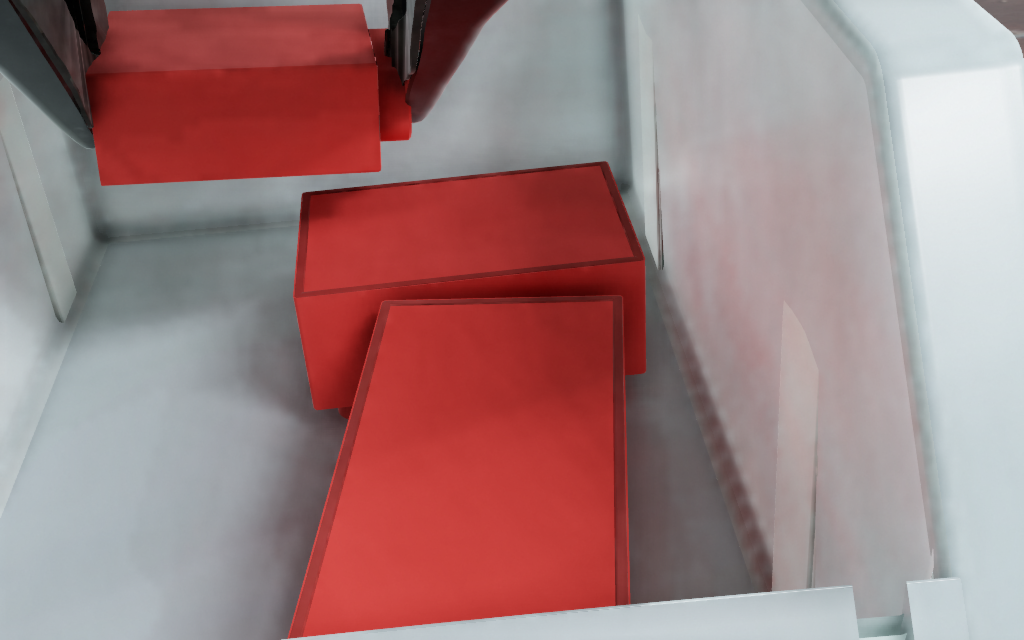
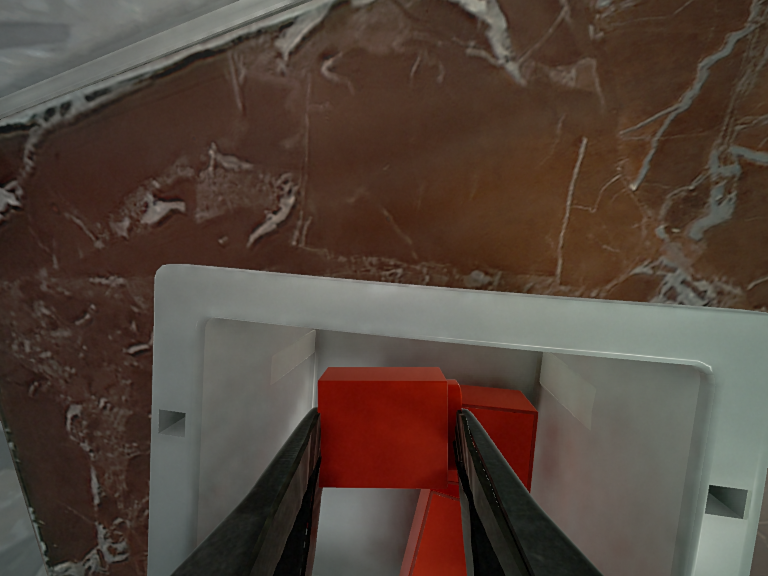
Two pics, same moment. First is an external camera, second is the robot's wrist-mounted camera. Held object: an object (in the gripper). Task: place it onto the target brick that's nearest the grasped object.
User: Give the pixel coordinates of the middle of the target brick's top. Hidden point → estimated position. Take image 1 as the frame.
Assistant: [462, 223]
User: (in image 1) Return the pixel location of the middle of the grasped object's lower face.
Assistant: [245, 139]
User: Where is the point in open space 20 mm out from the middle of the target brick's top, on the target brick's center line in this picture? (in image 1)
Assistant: [450, 94]
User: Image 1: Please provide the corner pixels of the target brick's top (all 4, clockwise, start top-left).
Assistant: [300, 191], [608, 159], [648, 260], [291, 299]
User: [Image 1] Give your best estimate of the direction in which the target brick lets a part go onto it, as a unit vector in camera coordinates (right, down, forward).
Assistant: [0.06, 0.84, 0.54]
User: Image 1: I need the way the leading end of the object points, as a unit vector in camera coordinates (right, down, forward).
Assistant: [-0.01, 0.88, 0.48]
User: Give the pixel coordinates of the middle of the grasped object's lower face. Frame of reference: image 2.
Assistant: [383, 412]
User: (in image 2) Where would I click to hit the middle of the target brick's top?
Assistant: [466, 446]
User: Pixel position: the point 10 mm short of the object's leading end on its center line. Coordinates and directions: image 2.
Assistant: [383, 426]
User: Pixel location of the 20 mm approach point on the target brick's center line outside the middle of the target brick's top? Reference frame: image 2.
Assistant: [477, 484]
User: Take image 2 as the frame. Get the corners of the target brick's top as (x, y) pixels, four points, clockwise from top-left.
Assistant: [404, 396], [539, 411], [530, 496], [399, 478]
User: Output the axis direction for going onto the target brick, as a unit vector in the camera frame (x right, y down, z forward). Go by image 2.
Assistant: [0.11, -0.07, 0.99]
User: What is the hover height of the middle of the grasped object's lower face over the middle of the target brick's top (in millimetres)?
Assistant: 10.3
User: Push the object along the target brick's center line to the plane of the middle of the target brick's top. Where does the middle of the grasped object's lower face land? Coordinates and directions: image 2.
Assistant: [386, 399]
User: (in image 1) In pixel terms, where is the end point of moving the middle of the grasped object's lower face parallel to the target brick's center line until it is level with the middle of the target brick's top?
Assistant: [257, 200]
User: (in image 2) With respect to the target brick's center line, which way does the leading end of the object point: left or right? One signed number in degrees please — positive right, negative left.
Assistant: -5
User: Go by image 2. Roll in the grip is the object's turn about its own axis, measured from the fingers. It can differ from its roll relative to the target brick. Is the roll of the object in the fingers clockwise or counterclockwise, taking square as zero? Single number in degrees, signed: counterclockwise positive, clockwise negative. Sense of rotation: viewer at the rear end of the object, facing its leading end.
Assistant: -1
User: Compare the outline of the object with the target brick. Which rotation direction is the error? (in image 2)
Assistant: Counterclockwise
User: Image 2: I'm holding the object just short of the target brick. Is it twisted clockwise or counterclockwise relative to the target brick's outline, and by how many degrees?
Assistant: Counterclockwise, 4 degrees.
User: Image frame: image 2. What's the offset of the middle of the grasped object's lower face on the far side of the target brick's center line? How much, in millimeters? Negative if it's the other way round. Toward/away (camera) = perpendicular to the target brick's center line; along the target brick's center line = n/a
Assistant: -17.9
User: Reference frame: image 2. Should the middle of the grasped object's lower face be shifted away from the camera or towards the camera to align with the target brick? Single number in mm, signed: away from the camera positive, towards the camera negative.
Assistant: 17.9
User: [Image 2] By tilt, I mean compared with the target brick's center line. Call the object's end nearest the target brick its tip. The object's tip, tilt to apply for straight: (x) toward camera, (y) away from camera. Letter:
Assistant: x
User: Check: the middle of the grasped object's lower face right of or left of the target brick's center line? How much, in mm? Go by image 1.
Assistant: 29.7 mm left
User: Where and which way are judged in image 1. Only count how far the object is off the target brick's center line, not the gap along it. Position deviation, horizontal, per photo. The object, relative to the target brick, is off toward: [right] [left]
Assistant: Left
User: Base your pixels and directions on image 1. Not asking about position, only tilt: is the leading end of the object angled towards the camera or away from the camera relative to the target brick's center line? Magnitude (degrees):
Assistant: 3° towards
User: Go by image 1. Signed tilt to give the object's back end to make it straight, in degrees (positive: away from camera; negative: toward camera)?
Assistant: -3°
